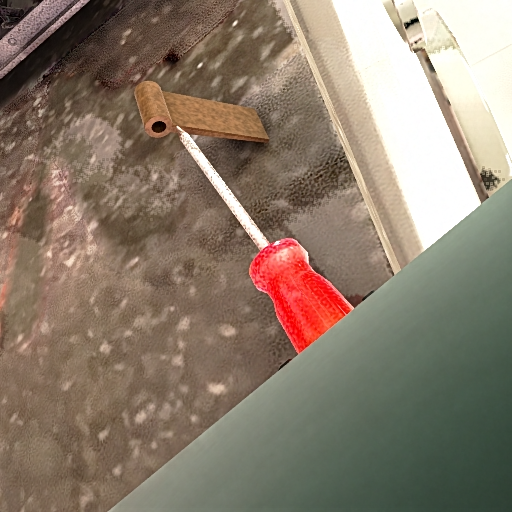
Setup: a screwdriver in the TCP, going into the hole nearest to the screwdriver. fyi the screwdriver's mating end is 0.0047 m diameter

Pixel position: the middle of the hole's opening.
(158, 127)
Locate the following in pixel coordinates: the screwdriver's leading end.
(177, 127)
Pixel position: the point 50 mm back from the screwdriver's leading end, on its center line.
(223, 191)
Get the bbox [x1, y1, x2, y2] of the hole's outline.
[151, 121, 166, 132]
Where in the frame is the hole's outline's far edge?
(160, 132)
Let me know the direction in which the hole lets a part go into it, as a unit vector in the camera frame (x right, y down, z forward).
[-0.32, -0.81, 0.49]
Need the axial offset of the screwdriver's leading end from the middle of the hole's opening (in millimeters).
1.4 mm
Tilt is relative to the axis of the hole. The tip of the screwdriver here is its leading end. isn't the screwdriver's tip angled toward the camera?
no
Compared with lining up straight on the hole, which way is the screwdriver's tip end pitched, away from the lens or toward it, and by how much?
Away from the lens, 3.1°
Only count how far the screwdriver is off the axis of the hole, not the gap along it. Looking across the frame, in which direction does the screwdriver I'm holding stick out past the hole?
To the right.
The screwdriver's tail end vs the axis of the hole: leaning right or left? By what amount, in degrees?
right, 11.6 deg
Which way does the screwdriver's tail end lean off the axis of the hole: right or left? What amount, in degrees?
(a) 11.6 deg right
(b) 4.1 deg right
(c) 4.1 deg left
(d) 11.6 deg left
a
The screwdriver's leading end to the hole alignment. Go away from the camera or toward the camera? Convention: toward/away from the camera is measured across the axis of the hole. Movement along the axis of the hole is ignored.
toward
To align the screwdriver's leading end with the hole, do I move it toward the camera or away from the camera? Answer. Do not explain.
toward
